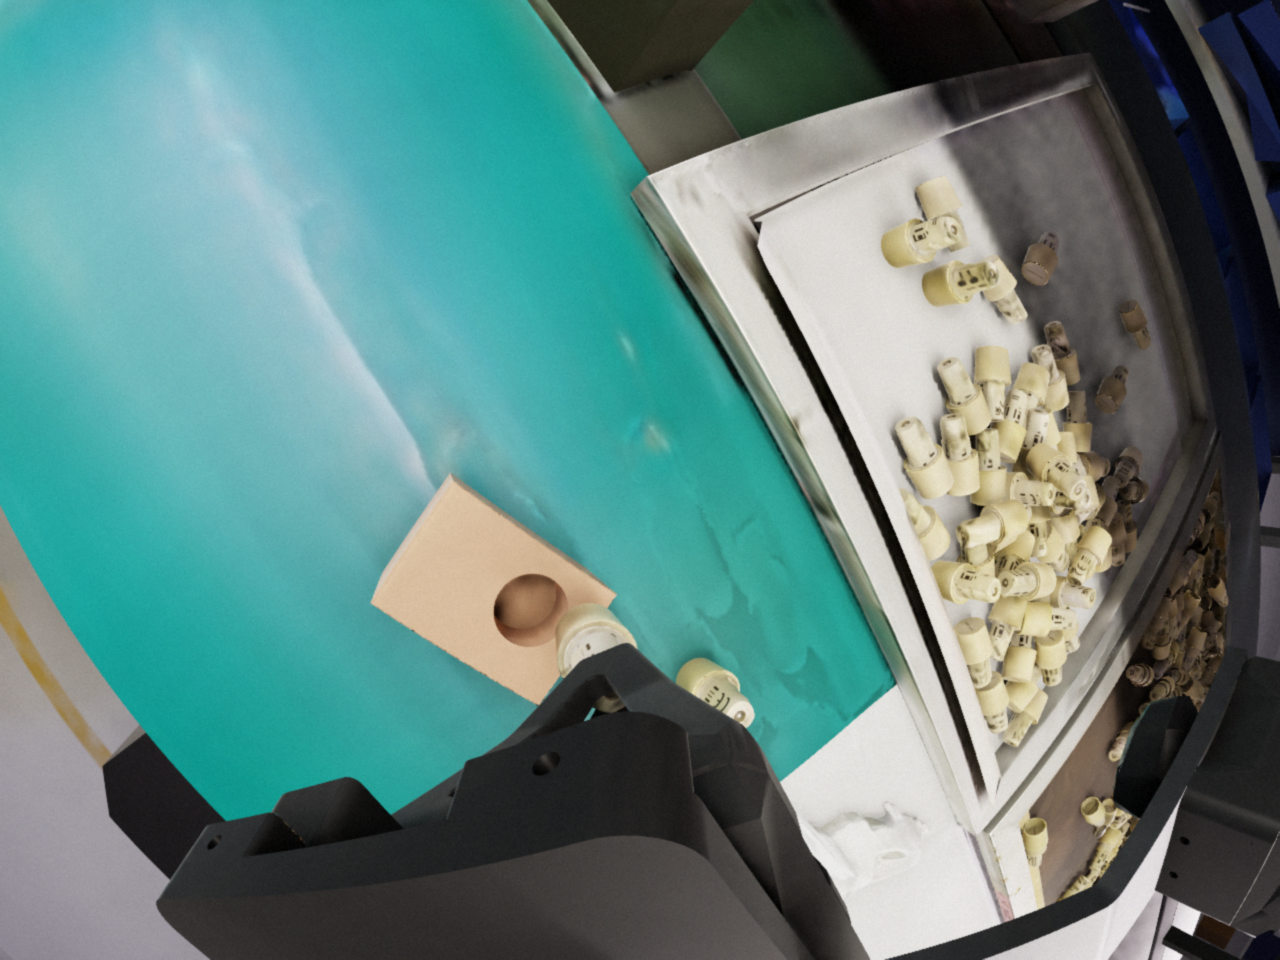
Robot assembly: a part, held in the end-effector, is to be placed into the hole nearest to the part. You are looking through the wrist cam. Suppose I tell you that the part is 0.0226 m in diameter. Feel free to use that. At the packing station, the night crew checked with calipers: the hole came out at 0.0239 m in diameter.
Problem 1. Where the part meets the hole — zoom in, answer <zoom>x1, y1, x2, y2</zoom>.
<zoom>470, 500, 740, 770</zoom>
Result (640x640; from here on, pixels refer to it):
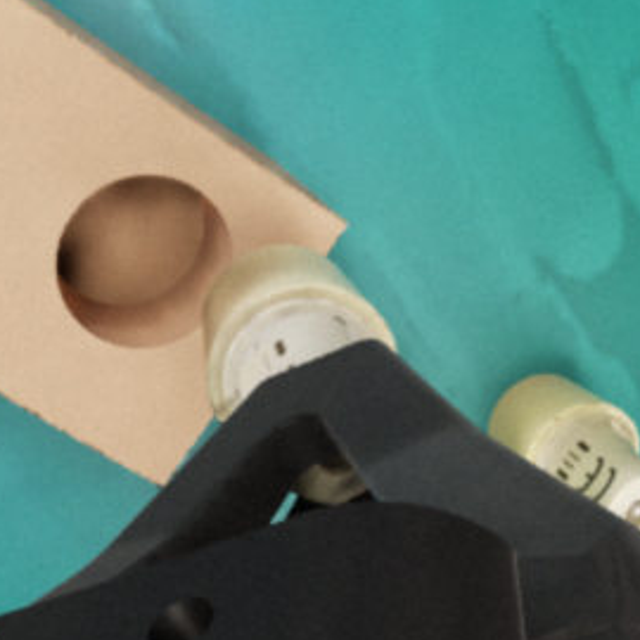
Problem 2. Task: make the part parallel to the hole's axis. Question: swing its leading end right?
no
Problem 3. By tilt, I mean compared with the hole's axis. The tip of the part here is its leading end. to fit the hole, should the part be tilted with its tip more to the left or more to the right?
left
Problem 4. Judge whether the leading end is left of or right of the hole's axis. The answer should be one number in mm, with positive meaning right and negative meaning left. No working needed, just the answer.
15.3
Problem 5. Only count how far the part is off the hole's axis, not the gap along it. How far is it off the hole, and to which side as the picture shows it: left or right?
15.3 mm to the right
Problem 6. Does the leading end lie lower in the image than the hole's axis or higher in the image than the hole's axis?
lower
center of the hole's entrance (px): (145, 263)
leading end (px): (278, 317)
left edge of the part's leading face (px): (199, 321)
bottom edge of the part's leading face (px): (279, 389)
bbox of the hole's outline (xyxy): [55, 174, 233, 348]
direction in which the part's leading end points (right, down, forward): [-0.23, -0.11, 0.97]
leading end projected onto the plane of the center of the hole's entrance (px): (259, 293)
